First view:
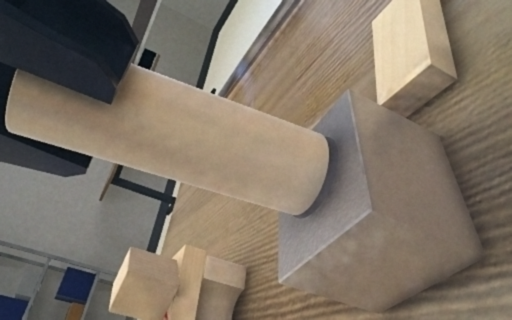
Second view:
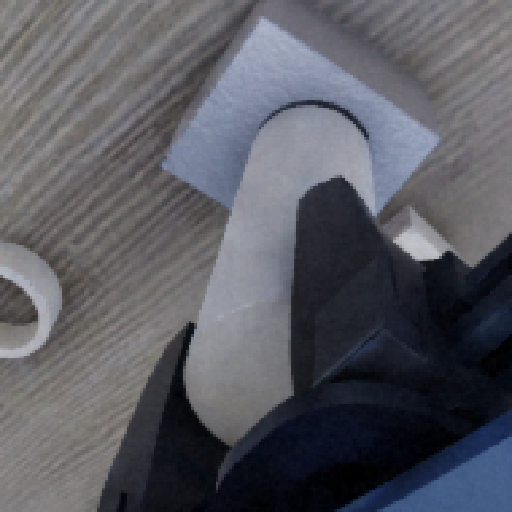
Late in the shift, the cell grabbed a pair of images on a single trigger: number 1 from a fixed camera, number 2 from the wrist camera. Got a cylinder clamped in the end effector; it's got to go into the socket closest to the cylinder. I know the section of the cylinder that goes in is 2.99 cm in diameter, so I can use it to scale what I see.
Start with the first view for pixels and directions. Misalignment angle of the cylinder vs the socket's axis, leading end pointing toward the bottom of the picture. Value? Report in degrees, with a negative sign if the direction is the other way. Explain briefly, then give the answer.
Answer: Leading end at (304, 173)
50 mm back along its center line: (166, 127)
If it were straight, that would be at (170, 117)
The difference has a component of 10.1 px toward the bottom of the picture
At about 3.21 px/mm, that's 10.1 / 3.21 = 3.1 mm
Its back end leans asin(3.1 / 50) = 4° that way, so its leading end points toward the top of the picture
Final answer: -4
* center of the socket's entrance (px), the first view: (311, 177)
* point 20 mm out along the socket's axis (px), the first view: (262, 156)
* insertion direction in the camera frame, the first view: [0.88, 0.36, 0.32]
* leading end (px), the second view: (310, 163)
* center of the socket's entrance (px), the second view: (311, 157)
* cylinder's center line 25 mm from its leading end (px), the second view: (305, 204)
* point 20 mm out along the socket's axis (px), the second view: (309, 193)
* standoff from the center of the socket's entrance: 3.1 mm
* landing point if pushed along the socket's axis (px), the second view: (310, 158)
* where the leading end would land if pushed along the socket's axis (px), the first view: (312, 176)
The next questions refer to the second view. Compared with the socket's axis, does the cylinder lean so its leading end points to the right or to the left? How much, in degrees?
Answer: 1° right
